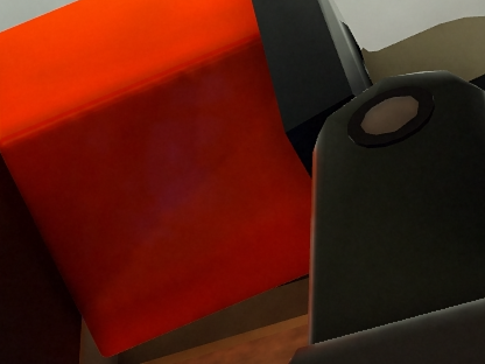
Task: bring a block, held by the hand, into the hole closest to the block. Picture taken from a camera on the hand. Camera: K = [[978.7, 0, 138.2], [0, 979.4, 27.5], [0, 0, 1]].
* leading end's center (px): (200,234)
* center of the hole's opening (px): (184,266)
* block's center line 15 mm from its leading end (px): (159,134)
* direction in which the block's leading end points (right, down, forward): [0.34, 0.86, 0.38]
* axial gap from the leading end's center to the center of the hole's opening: 3.4 mm
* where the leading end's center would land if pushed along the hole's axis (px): (210,257)
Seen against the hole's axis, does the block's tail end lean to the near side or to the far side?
near side
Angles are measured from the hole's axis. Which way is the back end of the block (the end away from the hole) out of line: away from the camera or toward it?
Toward it
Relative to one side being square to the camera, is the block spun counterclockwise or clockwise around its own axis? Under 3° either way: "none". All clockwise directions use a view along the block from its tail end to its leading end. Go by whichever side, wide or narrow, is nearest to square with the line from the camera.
none
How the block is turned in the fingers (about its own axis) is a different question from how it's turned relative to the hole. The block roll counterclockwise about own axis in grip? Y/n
yes
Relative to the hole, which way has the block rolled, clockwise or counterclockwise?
counterclockwise
